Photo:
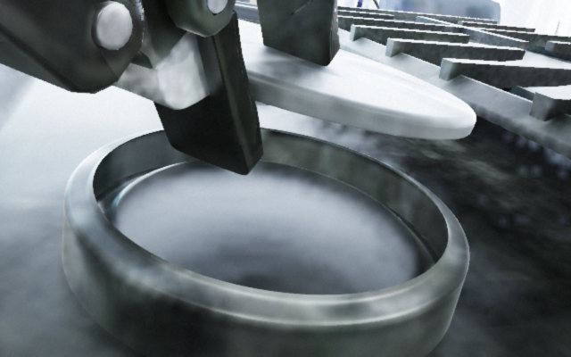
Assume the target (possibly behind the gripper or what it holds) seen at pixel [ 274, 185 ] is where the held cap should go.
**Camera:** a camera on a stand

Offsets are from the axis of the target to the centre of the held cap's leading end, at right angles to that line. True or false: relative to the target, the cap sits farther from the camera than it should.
True

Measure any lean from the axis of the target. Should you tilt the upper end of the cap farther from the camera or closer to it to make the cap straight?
closer

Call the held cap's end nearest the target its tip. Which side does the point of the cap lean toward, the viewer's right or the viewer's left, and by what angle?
The viewer's left, 6°

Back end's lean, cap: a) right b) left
a
